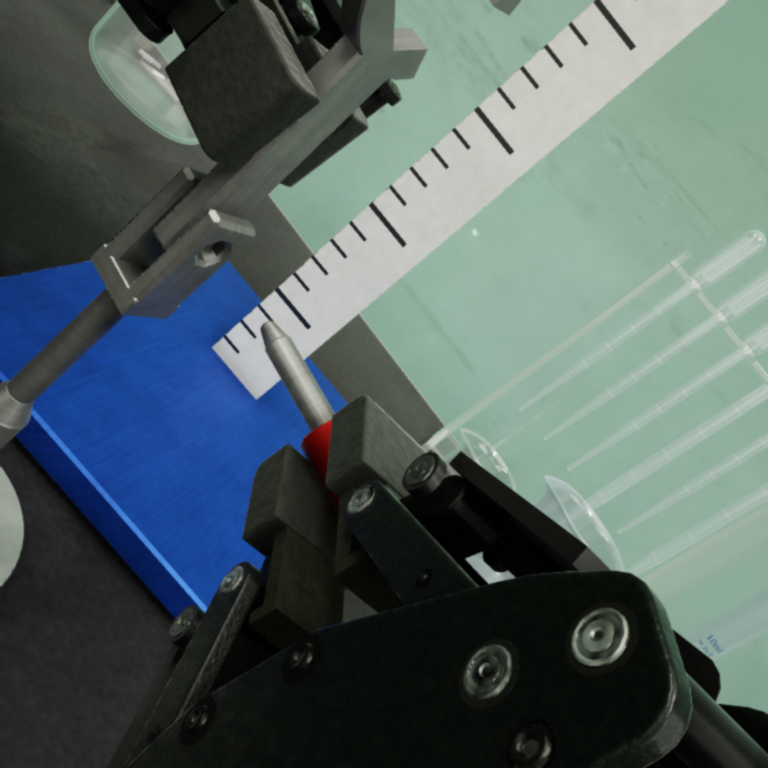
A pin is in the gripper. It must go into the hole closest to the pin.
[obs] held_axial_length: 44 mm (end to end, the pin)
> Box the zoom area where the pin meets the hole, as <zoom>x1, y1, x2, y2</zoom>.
<zoom>80, 200, 400, 520</zoom>
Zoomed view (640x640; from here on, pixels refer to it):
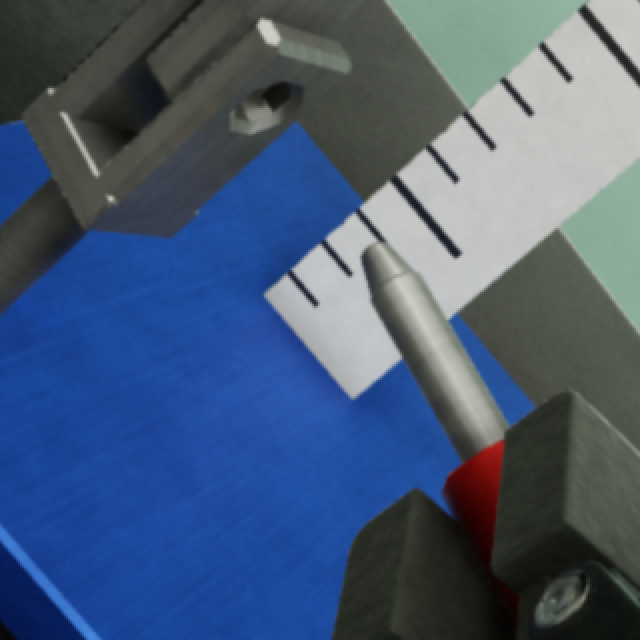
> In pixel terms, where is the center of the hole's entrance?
[266, 106]
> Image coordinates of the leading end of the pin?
[372, 248]
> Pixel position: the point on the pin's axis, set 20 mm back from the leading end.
[483, 440]
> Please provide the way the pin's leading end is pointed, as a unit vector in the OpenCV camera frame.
[-0.50, -0.83, 0.22]
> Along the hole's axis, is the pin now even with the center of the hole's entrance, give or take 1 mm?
no
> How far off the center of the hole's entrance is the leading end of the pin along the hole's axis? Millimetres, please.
15.2 mm
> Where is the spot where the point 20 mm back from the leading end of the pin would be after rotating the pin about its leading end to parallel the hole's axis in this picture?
[485, 439]
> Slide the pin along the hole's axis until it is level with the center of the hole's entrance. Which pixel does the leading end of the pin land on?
[291, 111]
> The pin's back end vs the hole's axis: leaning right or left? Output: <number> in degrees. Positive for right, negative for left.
-1
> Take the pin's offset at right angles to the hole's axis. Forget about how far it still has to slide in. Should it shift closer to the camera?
Yes
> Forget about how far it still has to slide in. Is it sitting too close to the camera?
No
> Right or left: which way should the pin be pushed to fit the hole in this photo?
It should be pushed to the left.
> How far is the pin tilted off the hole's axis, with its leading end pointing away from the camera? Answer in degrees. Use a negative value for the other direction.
0
